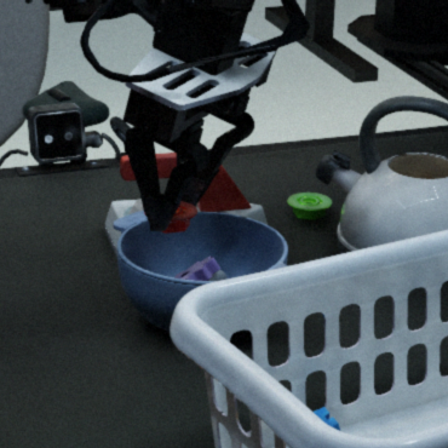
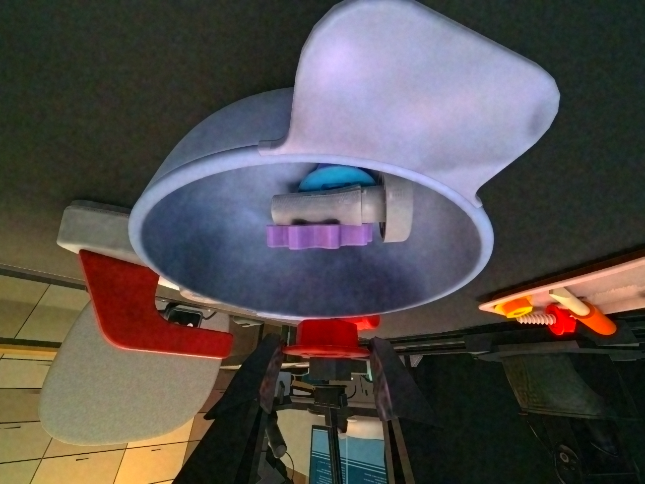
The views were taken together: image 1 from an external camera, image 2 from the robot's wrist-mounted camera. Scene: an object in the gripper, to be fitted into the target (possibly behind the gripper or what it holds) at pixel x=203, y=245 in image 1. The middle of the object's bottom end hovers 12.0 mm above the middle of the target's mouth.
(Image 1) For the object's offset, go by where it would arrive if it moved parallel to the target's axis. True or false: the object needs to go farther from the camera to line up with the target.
False
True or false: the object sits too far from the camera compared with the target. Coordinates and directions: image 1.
True
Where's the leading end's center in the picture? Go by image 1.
(171, 226)
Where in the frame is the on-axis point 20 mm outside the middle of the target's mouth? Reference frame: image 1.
(203, 219)
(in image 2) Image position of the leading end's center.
(326, 324)
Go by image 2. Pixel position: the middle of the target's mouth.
(312, 280)
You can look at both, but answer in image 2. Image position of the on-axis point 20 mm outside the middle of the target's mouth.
(309, 334)
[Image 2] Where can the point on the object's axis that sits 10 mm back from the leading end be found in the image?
(326, 349)
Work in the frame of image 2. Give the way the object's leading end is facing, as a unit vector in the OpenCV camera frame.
[0.03, -0.87, 0.49]
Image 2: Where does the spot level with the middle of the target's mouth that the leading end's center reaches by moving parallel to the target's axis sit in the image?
(327, 298)
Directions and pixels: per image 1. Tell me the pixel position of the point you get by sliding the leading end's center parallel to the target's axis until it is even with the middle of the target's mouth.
(171, 242)
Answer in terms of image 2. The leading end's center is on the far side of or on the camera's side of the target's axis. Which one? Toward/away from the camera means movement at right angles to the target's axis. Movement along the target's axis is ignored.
Far side
